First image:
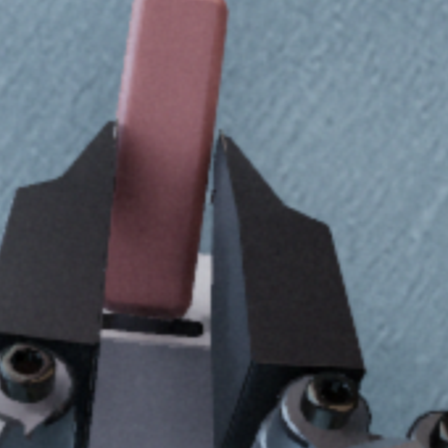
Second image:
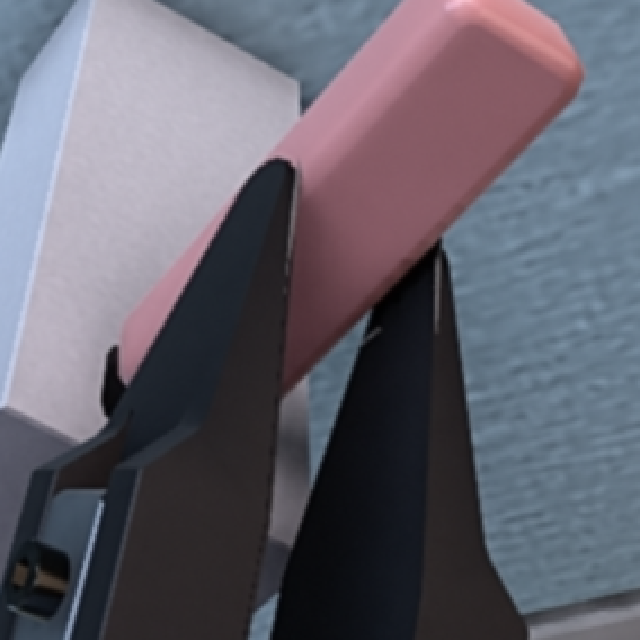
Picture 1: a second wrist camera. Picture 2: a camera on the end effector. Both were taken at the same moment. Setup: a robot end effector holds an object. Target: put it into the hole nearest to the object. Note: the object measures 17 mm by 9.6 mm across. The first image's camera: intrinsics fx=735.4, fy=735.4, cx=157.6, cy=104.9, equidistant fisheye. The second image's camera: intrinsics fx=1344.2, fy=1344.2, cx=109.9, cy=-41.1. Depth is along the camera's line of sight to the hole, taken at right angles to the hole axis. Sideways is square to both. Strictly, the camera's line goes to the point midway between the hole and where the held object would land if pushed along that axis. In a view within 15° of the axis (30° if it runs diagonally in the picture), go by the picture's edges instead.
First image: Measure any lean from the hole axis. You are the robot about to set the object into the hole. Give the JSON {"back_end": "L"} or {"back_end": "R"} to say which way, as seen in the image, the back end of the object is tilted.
{"back_end": "R"}
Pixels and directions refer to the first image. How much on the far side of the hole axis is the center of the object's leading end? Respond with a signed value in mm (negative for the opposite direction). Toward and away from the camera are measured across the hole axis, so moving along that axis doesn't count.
0.8
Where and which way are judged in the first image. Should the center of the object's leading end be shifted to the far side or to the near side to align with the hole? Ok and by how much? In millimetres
0.8 mm to the near side
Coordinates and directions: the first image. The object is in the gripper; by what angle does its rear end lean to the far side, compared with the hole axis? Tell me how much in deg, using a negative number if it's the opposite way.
7
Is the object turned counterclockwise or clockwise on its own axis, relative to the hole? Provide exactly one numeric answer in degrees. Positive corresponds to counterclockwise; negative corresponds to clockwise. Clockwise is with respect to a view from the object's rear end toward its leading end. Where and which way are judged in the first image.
2
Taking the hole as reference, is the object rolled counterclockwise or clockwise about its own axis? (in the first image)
Counterclockwise
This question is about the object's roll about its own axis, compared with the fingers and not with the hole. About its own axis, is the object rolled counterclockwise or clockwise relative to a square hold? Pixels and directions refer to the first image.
Clockwise
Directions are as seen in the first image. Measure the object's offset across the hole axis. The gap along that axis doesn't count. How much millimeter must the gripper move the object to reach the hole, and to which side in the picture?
1.8 mm to the right
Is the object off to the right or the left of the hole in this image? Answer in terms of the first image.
The left
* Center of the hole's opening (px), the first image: (149, 324)
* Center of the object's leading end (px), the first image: (140, 314)
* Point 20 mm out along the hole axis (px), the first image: (158, 211)
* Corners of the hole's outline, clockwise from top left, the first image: (100, 311), (203, 321), (203, 338), (90, 328)
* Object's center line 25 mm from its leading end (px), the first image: (159, 172)
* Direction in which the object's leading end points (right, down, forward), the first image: [-0.13, 0.98, -0.14]
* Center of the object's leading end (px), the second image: (170, 393)
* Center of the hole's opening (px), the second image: (176, 413)
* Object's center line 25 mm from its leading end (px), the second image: (311, 240)
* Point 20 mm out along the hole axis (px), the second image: (280, 304)
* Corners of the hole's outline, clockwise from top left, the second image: (109, 337), (248, 409), (246, 492), (98, 417)
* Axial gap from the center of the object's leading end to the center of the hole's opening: 1.6 mm
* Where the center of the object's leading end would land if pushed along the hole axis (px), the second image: (163, 401)
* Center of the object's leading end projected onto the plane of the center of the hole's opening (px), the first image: (139, 322)
